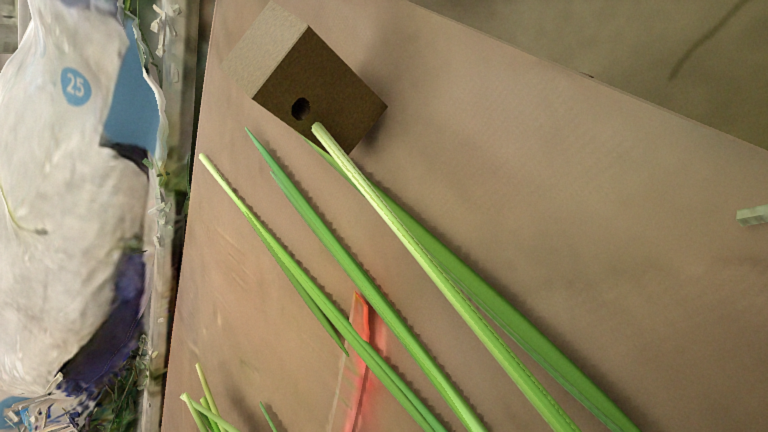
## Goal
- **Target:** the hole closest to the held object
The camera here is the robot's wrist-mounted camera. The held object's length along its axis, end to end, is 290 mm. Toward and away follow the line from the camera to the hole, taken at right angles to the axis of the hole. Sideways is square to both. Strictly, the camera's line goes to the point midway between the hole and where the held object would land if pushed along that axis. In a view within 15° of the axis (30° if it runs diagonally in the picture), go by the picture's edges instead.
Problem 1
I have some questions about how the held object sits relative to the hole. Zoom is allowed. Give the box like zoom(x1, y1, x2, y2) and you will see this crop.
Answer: zoom(270, 90, 370, 190)
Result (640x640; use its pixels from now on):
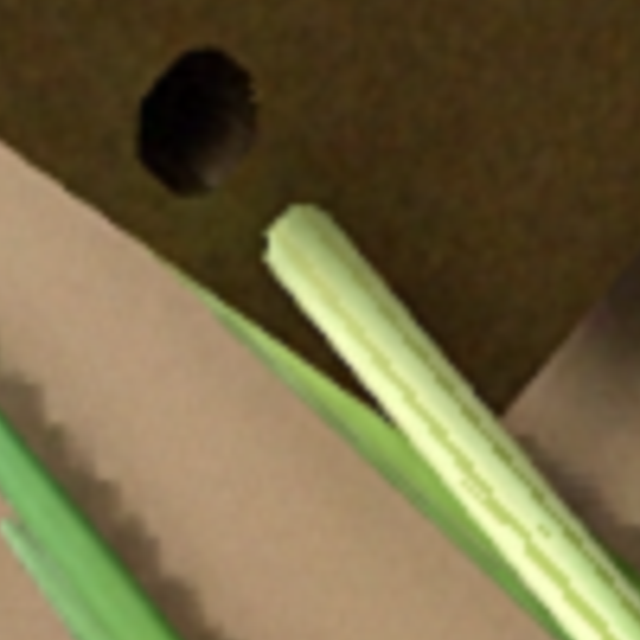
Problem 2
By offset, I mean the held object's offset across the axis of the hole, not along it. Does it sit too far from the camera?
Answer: Yes.
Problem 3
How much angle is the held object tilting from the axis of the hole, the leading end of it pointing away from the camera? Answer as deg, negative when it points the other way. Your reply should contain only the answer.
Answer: 3
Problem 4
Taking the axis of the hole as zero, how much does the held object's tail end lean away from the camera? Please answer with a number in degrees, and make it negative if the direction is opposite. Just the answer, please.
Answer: -3
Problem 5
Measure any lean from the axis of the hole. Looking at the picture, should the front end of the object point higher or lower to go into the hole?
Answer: lower
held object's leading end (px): (292, 233)
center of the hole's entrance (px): (198, 123)
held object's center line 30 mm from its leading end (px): (529, 522)
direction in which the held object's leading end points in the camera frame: [-0.49, -0.60, 0.63]
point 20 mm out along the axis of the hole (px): (383, 290)
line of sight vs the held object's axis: 38°
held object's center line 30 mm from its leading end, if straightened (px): (579, 496)
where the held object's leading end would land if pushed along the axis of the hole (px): (284, 225)
